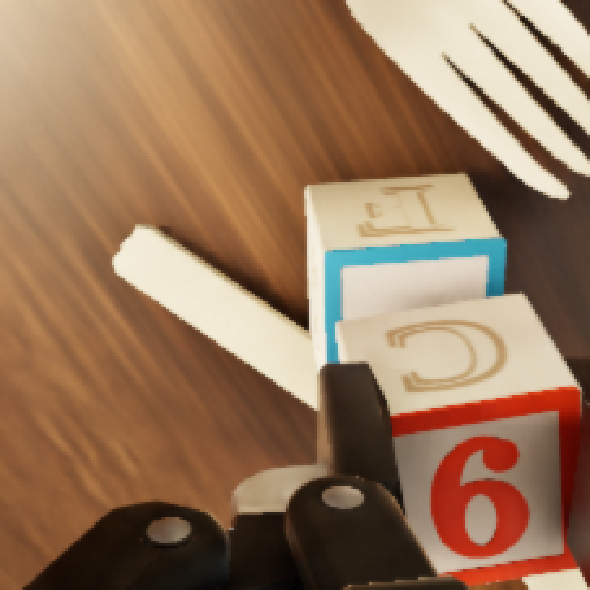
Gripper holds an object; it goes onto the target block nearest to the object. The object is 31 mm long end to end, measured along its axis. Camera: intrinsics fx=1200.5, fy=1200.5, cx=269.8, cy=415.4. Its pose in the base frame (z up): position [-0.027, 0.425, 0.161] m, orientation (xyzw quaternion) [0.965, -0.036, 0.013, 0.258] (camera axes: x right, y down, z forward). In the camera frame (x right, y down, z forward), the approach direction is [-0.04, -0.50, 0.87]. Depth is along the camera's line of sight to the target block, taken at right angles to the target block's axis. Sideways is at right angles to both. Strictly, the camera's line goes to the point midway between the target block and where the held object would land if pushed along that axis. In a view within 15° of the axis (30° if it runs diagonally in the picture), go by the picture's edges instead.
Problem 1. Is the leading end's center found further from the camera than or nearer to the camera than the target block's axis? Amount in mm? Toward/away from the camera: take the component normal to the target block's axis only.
further, 6.4 mm
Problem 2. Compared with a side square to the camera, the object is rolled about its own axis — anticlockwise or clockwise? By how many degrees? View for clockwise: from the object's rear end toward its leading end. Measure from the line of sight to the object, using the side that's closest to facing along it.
clockwise, 10°
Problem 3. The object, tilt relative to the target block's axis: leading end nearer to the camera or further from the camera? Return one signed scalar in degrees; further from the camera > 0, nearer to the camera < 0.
0
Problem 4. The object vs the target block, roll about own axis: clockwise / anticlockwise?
anticlockwise
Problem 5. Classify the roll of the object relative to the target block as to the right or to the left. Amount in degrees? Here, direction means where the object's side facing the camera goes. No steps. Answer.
left, 5°
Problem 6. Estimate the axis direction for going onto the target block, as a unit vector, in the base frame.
[0.00, 0.00, -1.00]
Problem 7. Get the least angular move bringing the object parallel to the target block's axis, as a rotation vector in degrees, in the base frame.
[0, 1, 0]
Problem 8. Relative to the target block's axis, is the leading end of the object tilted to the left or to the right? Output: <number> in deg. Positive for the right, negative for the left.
1
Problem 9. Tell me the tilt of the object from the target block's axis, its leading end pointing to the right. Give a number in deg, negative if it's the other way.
1
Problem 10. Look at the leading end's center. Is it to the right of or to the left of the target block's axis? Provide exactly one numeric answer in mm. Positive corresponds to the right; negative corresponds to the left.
0.4
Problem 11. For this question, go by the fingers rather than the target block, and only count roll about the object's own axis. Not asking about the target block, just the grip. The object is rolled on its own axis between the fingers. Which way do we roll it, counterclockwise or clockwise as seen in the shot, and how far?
Clockwise, 9°
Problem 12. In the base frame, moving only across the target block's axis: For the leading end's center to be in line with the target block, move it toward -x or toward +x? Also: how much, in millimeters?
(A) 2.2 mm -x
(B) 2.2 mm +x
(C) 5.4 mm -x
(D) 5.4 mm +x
A
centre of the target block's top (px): [413, 327]
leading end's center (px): [437, 390]
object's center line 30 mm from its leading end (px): [471, 499]
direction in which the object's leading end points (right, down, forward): [-0.03, -0.50, 0.86]
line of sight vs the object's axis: 31°
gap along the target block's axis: 10.5 mm
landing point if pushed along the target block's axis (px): [426, 359]
